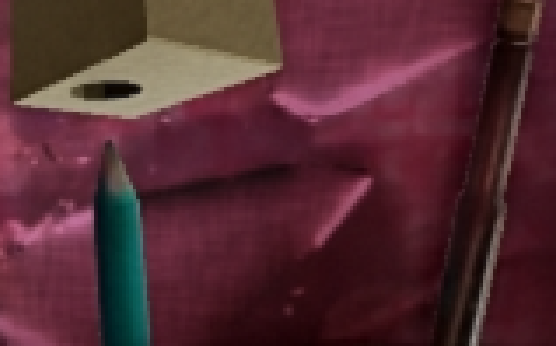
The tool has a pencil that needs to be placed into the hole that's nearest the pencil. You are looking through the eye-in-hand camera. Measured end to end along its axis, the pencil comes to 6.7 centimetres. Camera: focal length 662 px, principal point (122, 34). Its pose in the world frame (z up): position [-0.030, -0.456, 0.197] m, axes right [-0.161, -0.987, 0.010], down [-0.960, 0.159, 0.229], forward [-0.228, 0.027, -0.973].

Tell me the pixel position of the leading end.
(109, 140)
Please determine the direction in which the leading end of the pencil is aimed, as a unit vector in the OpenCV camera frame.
[-0.07, -0.95, 0.29]
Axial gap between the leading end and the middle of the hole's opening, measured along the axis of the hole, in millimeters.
9.6 mm
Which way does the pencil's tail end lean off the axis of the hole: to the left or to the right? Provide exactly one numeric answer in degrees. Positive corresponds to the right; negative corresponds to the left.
1.4
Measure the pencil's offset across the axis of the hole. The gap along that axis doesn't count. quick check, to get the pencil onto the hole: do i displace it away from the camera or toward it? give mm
away from the camera, 7.5 mm
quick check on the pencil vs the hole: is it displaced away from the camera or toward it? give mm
toward the camera, 7.5 mm
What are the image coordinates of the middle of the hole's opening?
(106, 91)
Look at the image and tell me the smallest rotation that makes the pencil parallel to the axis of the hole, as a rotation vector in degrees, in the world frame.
[0, 3, -1]
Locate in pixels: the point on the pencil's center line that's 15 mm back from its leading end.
(116, 245)
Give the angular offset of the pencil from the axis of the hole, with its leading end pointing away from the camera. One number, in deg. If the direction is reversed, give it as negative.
-3.1
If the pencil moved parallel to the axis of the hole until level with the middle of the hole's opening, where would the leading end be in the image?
(106, 78)
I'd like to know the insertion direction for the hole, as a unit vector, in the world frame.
[0.83, -0.09, -0.55]
